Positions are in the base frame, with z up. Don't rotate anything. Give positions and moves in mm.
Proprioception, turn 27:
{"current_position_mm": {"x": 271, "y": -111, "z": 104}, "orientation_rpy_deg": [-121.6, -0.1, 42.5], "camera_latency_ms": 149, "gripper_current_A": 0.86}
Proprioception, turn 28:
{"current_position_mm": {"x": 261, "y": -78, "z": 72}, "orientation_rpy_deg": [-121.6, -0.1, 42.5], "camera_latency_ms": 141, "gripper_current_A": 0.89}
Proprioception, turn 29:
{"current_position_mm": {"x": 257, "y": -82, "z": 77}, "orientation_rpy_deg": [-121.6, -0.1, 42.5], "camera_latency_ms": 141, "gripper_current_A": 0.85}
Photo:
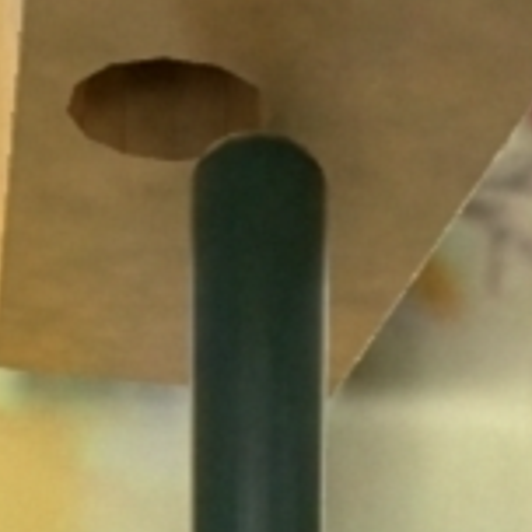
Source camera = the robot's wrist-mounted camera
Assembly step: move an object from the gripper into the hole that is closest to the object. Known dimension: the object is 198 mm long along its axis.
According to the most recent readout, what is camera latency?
141 ms
